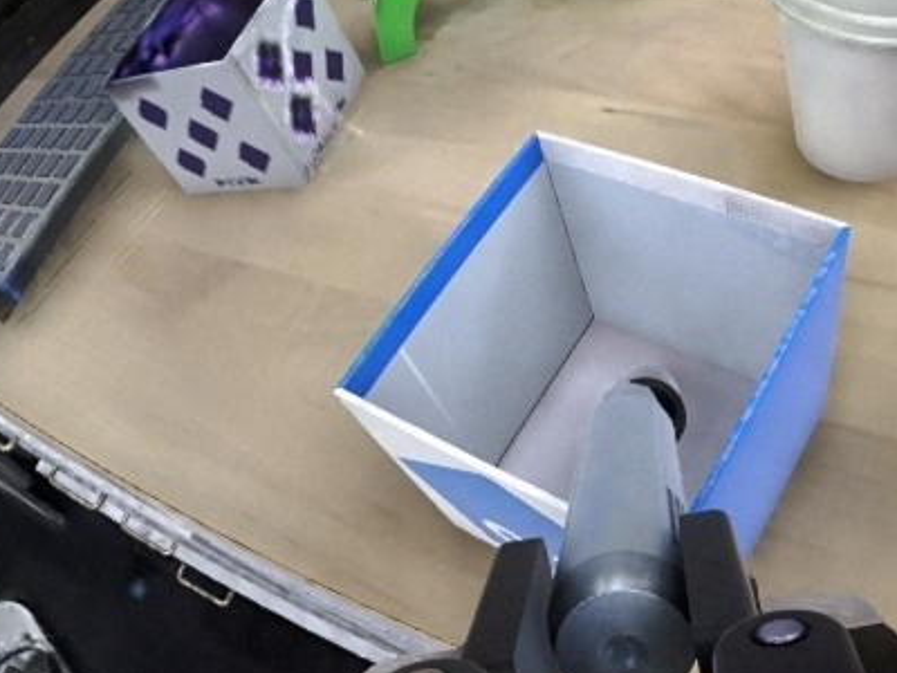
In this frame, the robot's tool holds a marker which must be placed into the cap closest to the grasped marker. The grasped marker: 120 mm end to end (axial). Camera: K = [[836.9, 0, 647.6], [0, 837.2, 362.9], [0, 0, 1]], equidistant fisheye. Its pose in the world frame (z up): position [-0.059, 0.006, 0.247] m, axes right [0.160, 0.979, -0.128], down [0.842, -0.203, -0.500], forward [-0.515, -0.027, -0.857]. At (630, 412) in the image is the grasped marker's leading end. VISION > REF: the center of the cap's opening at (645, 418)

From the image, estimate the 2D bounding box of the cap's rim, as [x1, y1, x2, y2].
[611, 385, 677, 450]
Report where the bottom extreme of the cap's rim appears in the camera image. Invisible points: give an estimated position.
(645, 451)
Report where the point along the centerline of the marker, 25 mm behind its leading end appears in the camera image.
(629, 440)
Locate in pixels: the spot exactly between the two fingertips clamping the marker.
(626, 596)
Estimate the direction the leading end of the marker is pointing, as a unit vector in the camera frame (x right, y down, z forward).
[-0.01, -0.20, 0.98]
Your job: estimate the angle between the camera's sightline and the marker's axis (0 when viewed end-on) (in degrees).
15
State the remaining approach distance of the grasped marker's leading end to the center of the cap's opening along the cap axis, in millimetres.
Unclear from nearly end-on: probably 3 to 27 mm. A look from the side would settle it.
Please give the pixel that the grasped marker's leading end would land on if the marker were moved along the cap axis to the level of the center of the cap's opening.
(630, 406)
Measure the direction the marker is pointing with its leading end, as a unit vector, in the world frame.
[-0.68, 0.00, -0.74]
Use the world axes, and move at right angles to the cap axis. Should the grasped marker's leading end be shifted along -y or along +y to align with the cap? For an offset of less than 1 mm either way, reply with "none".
+y
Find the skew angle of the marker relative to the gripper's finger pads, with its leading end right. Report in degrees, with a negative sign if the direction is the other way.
+1
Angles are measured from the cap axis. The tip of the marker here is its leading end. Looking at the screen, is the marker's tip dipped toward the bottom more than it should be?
No
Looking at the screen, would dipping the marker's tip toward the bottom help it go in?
Yes
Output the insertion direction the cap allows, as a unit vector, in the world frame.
[-0.61, 0.00, -0.79]
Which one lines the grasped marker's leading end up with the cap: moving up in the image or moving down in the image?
down
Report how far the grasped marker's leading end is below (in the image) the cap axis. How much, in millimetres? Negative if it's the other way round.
-3
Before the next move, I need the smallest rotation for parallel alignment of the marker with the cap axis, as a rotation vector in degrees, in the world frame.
[0, -5, 0]
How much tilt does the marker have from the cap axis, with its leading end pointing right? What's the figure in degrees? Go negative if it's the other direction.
-1
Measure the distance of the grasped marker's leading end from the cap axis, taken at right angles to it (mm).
5
